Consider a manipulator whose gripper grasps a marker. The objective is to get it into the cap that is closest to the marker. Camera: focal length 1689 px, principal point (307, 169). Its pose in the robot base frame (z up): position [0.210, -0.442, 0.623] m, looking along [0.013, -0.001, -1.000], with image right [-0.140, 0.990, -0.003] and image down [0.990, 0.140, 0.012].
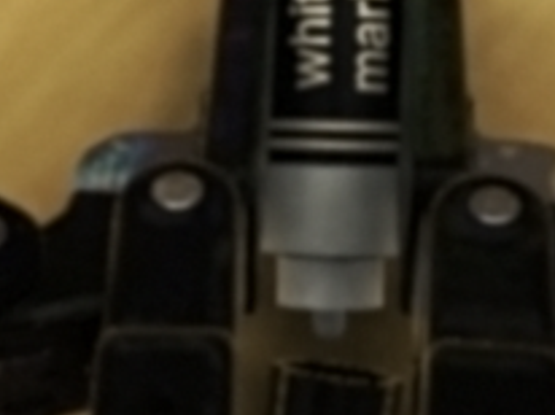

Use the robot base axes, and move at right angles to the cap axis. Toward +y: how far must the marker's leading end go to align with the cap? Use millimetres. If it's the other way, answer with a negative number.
1.7
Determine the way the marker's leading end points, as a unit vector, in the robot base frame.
[0.99, 0.11, 0.00]
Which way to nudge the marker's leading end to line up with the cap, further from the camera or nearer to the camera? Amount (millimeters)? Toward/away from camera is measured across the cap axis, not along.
Hard to tell from this view: probably between 1.0 mm nearer and 10.0 mm further. I'd look again from closer, or from another side.
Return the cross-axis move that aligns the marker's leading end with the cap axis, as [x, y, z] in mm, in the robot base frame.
[0.0, 1.7, -1.7]
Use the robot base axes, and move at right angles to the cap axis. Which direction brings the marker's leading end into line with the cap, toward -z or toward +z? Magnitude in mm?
Unclear from this view: probably between 4.0 mm -z and 7.0 mm +z. I'd look again from closer, or from another side.
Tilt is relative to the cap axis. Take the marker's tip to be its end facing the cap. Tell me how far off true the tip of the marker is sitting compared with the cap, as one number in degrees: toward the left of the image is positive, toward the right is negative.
-6.6°
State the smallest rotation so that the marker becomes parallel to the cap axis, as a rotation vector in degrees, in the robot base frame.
[0, 0, -7]
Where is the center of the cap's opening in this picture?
(337, 371)
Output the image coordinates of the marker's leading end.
(328, 339)
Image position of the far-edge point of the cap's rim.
(338, 364)
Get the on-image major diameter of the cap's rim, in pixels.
108 px
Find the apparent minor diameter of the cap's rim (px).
14 px
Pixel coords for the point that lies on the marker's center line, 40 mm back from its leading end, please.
(337, 11)
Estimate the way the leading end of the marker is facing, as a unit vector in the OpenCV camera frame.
[-0.03, 1.00, 0.01]
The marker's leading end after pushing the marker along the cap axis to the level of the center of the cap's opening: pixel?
(324, 370)
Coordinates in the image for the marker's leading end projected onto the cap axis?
(341, 339)
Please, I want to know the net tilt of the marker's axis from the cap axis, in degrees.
6.6°
